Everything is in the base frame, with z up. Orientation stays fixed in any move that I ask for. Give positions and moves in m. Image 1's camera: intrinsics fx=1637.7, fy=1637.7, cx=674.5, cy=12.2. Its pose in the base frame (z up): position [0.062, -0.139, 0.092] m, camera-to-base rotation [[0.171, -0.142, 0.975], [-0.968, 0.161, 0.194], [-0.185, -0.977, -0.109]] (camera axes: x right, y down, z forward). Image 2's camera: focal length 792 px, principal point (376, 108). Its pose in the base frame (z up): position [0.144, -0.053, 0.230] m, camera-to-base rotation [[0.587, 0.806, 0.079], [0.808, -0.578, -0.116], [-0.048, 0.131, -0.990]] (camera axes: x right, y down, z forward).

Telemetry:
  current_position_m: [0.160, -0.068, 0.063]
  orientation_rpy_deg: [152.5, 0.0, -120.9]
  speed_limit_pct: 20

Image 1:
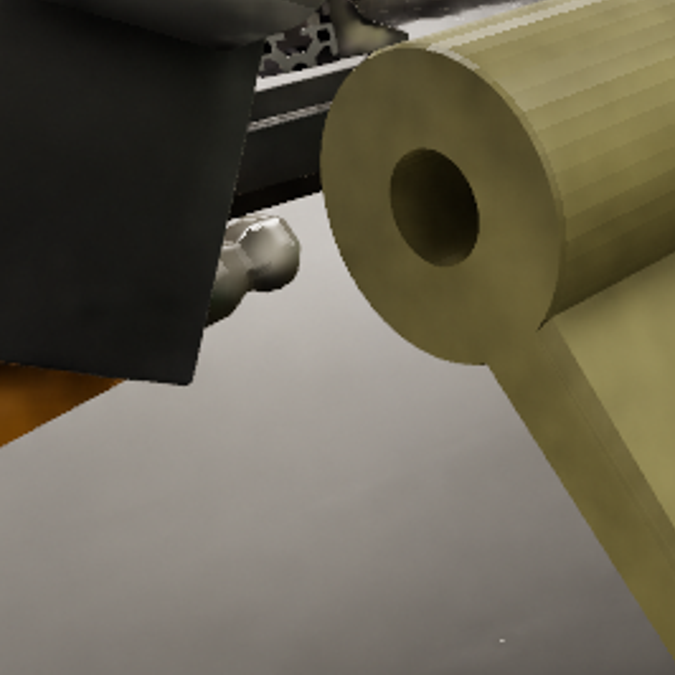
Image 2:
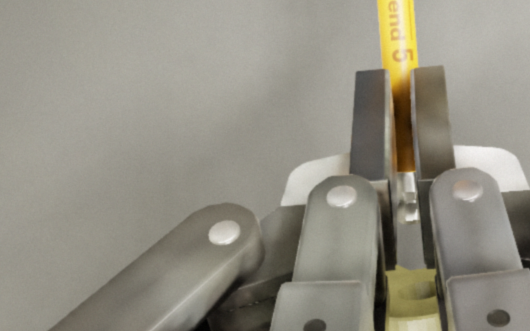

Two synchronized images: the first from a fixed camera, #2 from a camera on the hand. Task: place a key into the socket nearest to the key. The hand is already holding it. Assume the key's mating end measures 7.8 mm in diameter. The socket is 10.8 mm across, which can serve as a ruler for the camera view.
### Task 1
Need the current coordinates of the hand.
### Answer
[0.160, -0.068, 0.063]
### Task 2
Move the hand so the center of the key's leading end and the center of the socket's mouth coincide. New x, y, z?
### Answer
[0.174, -0.076, 0.061]
